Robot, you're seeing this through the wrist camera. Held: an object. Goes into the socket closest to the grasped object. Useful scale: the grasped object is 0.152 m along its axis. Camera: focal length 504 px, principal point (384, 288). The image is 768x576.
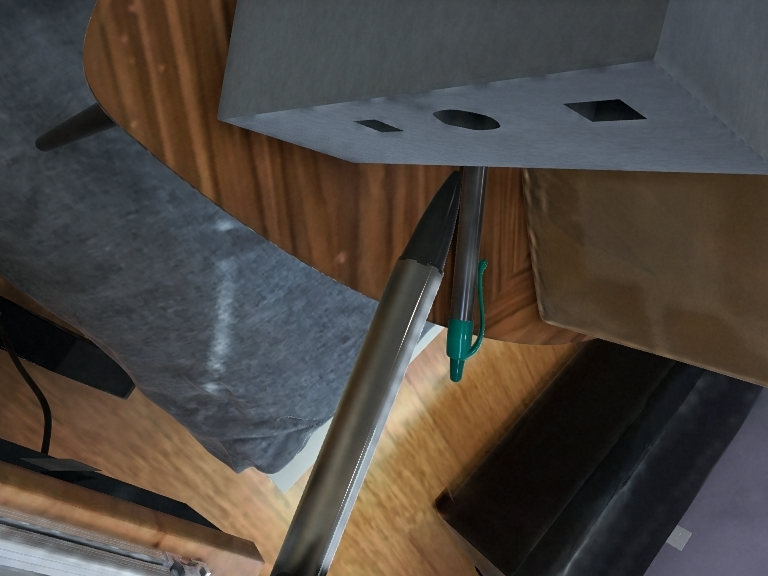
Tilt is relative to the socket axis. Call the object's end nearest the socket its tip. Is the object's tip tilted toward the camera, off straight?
No.
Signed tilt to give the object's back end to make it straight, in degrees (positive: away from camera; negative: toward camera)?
+12°
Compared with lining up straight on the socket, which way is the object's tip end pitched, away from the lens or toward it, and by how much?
Away from the lens, 12°
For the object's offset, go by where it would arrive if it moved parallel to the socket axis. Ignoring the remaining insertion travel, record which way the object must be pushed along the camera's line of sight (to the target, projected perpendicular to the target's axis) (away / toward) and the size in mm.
Toward, 2 mm
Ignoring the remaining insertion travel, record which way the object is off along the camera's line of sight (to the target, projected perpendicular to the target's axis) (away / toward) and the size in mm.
Away, 2 mm
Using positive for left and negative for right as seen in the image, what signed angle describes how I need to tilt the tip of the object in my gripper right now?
9°
